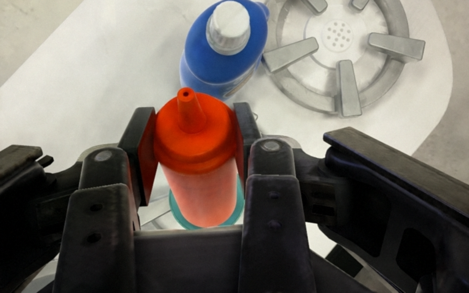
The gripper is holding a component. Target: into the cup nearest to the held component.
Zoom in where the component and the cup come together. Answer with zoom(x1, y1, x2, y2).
zoom(100, 3, 390, 293)
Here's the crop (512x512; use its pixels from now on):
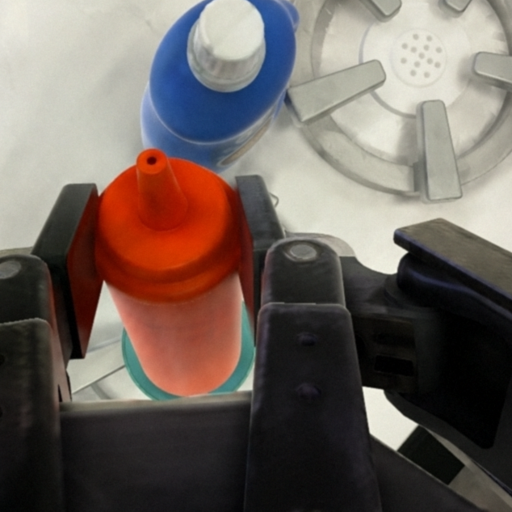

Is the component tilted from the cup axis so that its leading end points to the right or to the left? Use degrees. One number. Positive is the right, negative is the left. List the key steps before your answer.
Leading end at (189, 346)
50 mm back along its center line: (178, 289)
If it were straight, that would be at (193, 375)
The difference has a component of 14.2 px to the left
At about 3.76 px/mm, that's 14.2 / 3.76 = 3.8 mm
Its back end leans asin(3.8 / 50) = 4° that way, so its leading end points to the right
=> 4

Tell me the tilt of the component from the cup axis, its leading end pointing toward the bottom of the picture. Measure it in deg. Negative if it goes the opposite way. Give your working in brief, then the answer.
Leading end at (189, 346)
50 mm back along its center line: (178, 289)
If it were straight, that would be at (193, 375)
The difference has a component of 83.7 px toward the top of the picture
At about 3.75 px/mm, that's 83.7 / 3.75 = 22.3 mm
Its back end leans asin(22.3 / 50) = 26° that way, so its leading end points toward the bottom of the picture
=> 26

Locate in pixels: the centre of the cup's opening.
(190, 342)

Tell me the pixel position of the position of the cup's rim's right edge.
(254, 342)

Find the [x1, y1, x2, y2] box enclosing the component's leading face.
[138, 299, 240, 397]

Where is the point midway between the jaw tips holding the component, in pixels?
(166, 218)

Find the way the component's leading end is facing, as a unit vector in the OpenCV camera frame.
[-0.01, 0.44, 0.90]

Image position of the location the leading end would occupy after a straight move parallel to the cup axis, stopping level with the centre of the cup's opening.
(189, 341)
